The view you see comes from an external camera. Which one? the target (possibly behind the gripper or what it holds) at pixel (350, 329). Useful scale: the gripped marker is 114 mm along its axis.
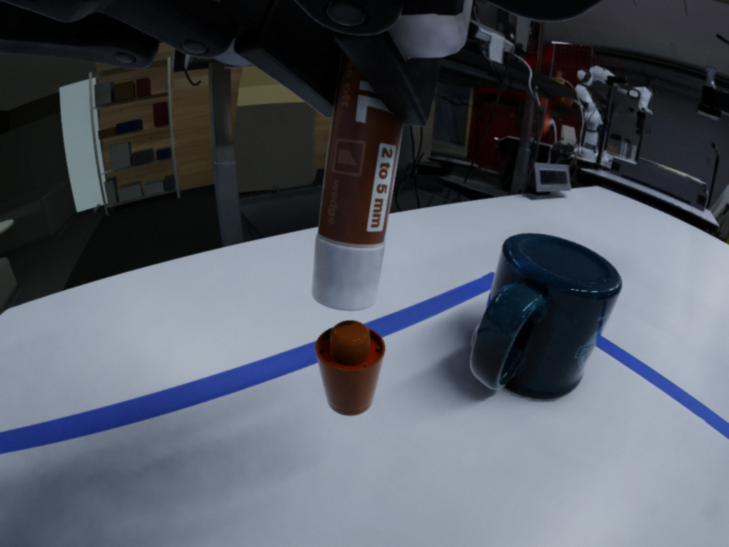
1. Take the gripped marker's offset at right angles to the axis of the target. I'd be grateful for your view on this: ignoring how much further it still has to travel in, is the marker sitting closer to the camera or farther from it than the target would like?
farther

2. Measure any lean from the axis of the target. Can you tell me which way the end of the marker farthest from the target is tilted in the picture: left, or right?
Right

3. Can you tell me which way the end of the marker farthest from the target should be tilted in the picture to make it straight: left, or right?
Left

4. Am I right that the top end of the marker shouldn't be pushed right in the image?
Yes

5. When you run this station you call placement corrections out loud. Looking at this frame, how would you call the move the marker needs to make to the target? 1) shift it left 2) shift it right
2

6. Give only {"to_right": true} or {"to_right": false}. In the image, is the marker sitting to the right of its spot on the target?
{"to_right": false}

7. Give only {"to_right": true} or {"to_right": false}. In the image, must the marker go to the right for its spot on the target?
{"to_right": true}

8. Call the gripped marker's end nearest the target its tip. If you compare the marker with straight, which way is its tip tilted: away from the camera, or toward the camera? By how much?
Toward the camera, 7.3 degrees

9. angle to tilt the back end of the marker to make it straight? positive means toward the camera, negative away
+7.3°
